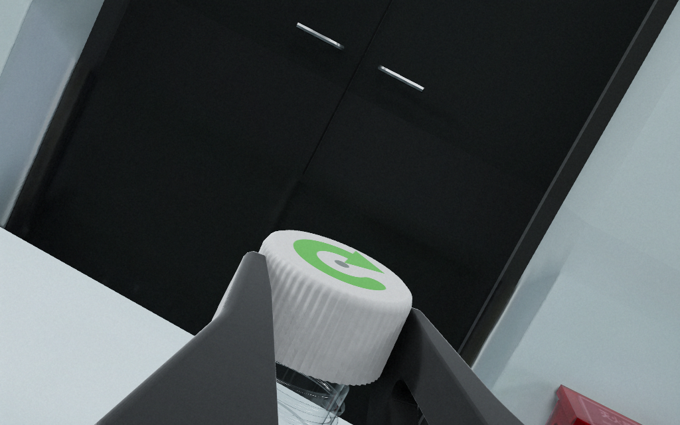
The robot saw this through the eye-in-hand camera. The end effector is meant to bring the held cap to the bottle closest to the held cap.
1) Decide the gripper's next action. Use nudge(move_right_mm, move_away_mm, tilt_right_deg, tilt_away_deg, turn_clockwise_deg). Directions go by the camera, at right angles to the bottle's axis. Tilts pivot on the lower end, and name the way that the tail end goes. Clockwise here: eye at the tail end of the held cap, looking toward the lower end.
nudge(-1.6, 0.5, 3, 3, 0)

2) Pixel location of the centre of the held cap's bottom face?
(308, 339)

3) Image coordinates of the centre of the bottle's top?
(289, 356)

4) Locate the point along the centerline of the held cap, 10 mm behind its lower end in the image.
(327, 295)

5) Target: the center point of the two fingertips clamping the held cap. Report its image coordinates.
(323, 304)

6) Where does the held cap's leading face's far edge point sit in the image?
(320, 314)

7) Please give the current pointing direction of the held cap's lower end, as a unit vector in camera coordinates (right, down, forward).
[-0.39, 0.89, 0.22]

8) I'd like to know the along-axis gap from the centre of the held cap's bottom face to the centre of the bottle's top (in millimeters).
5.1

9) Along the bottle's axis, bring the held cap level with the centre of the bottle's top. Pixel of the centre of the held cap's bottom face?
(296, 361)
